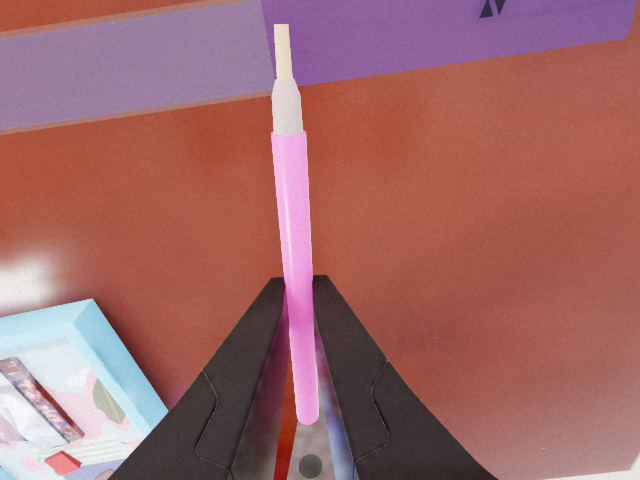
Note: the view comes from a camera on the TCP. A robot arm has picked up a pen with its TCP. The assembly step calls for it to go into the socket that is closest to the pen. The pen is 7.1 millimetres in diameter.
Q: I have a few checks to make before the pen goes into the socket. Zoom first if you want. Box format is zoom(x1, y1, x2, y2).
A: zoom(190, 300, 370, 480)
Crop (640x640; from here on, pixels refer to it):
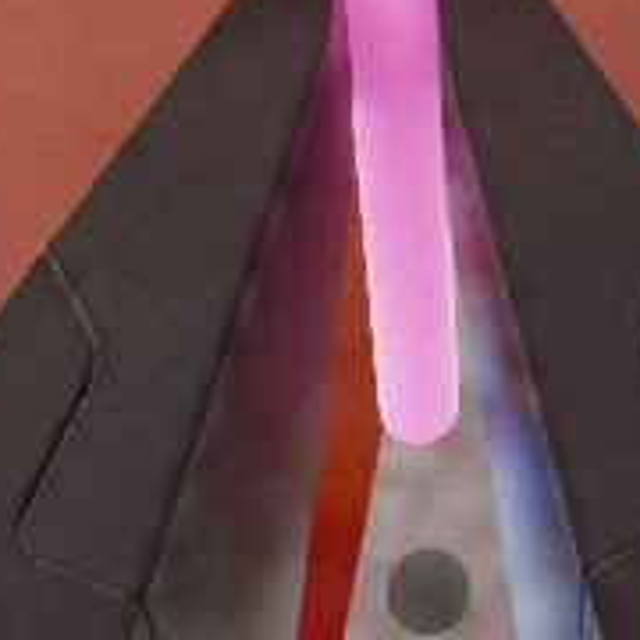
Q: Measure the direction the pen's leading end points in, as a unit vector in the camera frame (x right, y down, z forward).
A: [0.03, 0.88, 0.47]
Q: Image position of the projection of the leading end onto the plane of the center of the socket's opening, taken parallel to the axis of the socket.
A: [426, 563]
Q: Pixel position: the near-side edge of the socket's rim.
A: [430, 636]
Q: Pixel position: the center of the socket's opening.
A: [428, 590]
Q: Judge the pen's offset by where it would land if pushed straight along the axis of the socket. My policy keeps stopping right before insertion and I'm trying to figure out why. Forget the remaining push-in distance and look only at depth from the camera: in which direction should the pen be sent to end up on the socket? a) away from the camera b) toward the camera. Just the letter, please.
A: b
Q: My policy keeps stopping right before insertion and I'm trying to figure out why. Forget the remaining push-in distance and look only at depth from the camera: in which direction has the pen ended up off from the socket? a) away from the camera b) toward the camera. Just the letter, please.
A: a
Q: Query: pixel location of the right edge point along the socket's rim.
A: [471, 587]
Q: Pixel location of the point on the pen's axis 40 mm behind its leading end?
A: [395, 64]
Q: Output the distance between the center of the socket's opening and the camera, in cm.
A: 14.8 cm
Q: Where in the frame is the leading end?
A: [419, 406]
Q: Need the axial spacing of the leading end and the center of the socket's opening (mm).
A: 24.8 mm
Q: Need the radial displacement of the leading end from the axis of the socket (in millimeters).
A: 2.6 mm
